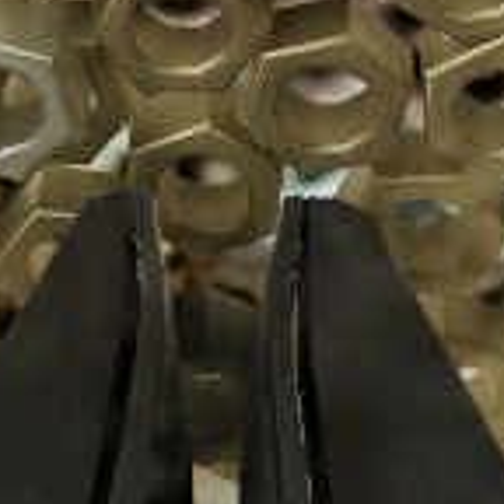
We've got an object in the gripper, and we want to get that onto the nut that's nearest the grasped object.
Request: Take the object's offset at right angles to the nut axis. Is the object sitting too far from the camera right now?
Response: Yes
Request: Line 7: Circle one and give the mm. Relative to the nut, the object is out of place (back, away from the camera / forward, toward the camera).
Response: Back, away from the camera, 4 mm
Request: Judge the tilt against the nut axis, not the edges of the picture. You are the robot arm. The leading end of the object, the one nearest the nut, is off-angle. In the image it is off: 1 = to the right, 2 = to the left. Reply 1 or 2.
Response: 2
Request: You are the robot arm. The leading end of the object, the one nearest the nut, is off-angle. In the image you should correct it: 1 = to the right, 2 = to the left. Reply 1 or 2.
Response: 1
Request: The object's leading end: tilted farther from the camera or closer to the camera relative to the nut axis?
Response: closer
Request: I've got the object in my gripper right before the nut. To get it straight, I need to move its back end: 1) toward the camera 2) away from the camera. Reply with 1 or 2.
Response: 1
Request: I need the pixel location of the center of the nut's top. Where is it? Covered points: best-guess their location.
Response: (203, 195)
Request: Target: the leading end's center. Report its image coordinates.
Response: (207, 343)
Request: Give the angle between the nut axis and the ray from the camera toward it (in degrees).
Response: 42
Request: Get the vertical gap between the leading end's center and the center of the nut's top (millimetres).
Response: 6
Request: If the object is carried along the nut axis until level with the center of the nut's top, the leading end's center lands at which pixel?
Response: (213, 262)
